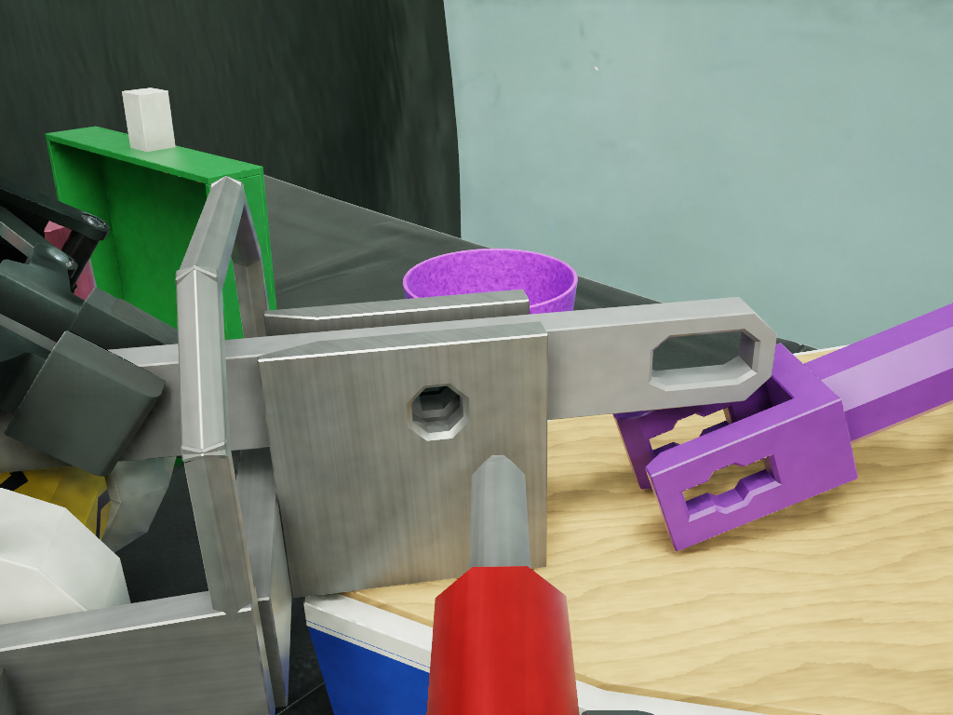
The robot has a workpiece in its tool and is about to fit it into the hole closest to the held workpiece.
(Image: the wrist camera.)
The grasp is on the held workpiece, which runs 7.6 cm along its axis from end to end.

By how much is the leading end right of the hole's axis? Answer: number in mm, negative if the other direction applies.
+7

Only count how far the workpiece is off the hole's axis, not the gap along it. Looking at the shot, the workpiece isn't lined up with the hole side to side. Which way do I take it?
Left
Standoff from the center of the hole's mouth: 23 mm
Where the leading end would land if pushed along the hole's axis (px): (476, 397)
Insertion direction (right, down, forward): [-0.15, -0.43, 0.89]
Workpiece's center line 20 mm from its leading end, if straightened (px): (522, 544)

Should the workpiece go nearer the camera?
No

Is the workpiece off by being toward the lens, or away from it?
Toward the lens, 1 mm.

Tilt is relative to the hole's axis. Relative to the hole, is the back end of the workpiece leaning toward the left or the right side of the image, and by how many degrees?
Toward the left side, 9 degrees

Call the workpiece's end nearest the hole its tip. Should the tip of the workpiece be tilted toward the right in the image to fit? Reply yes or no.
no
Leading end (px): (498, 465)
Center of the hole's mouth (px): (438, 412)
